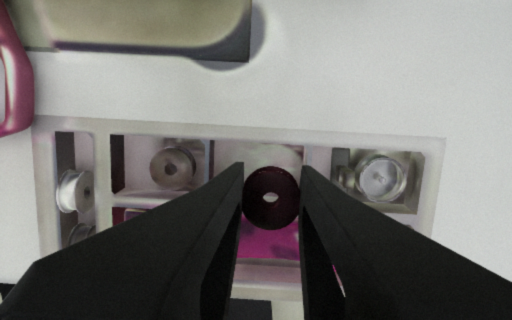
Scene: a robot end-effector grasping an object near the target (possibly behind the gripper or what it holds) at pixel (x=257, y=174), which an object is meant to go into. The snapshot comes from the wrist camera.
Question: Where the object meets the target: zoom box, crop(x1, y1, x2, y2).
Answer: crop(150, 40, 410, 300)
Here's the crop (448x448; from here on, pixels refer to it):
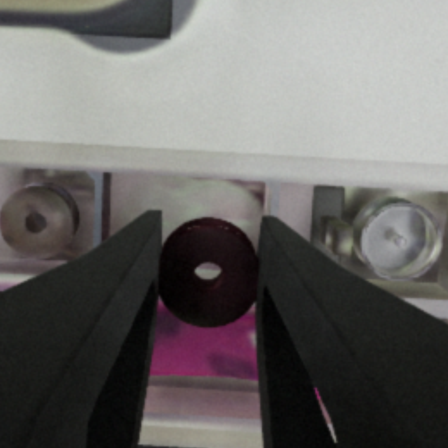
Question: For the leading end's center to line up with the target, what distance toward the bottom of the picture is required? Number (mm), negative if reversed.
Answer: 0.2
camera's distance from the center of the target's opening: 15.1 cm
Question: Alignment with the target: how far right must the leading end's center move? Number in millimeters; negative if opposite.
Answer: -5.6
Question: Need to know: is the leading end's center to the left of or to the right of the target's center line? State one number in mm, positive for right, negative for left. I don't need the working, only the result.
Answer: 5.6
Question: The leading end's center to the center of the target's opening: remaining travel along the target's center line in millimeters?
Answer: Can't tell exactly from nearly end-on: probably 25 to 41 mm. A look from the side would settle it.
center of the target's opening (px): x=184, y=231
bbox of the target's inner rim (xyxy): [99, 171, 273, 289]
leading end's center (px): x=207, y=265
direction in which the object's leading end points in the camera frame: [0.03, -0.18, 0.98]
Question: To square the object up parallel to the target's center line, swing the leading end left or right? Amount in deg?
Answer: 0°
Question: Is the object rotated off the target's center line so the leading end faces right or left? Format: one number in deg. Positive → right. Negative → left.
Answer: 0
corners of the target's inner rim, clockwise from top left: x=102, y=171, x=273, y=181, x=264, y=289, x=99, y=279
